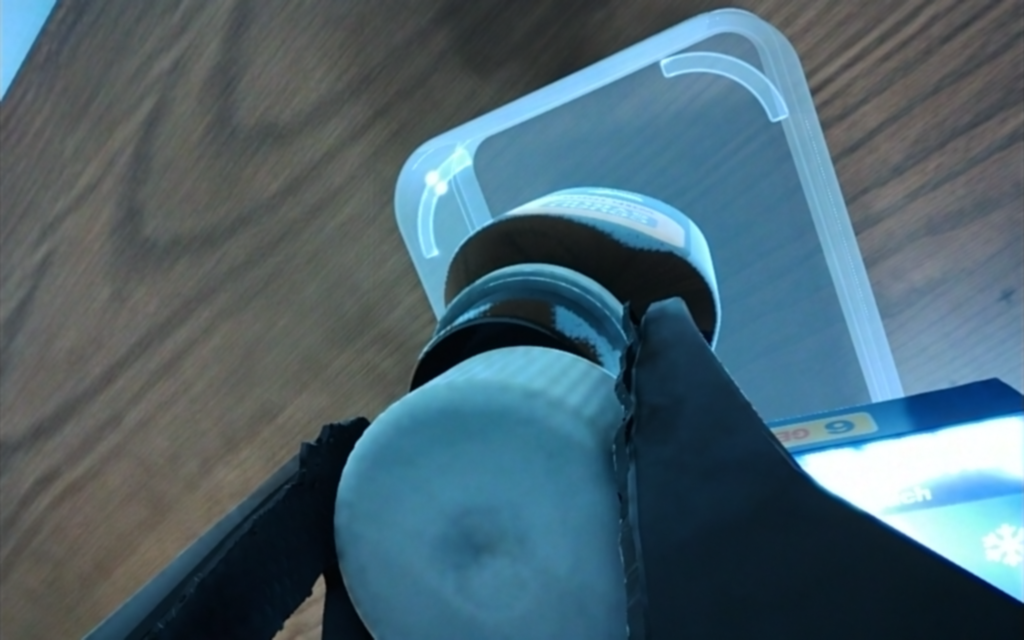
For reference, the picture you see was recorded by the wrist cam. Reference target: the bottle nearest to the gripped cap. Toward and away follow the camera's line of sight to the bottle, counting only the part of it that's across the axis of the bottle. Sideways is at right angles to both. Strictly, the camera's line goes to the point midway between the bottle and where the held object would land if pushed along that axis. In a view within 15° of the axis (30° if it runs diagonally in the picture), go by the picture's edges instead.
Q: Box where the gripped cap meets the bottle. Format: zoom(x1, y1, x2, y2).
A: zoom(210, 70, 780, 640)
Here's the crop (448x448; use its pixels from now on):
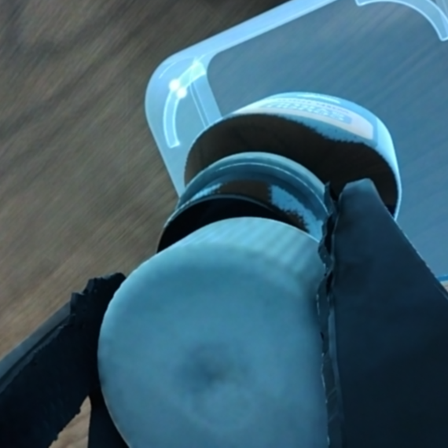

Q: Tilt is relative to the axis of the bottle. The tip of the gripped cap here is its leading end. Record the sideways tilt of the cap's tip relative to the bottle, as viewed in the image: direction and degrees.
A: Right, 5.5°

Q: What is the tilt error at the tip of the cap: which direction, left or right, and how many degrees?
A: Right, 5.5°

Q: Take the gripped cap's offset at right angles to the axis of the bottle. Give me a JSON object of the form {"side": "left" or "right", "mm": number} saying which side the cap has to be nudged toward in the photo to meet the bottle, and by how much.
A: {"side": "left", "mm": 6.1}

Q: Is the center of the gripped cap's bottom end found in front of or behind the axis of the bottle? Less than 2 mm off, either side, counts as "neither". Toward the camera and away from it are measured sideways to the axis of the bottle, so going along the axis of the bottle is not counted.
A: neither

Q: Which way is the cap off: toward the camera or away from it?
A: Away from the camera, 1.5 mm.

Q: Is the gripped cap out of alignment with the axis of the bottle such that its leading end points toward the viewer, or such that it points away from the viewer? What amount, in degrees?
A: away, 6.4°

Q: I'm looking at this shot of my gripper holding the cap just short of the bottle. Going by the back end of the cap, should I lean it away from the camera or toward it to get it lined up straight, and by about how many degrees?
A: Away from the camera, 6.4°
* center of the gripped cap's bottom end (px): (253, 328)
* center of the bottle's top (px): (231, 276)
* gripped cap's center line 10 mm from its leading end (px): (231, 361)
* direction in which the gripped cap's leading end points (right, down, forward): [0.29, -0.13, 0.95]
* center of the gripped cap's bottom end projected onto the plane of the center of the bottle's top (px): (264, 304)
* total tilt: 8.4°
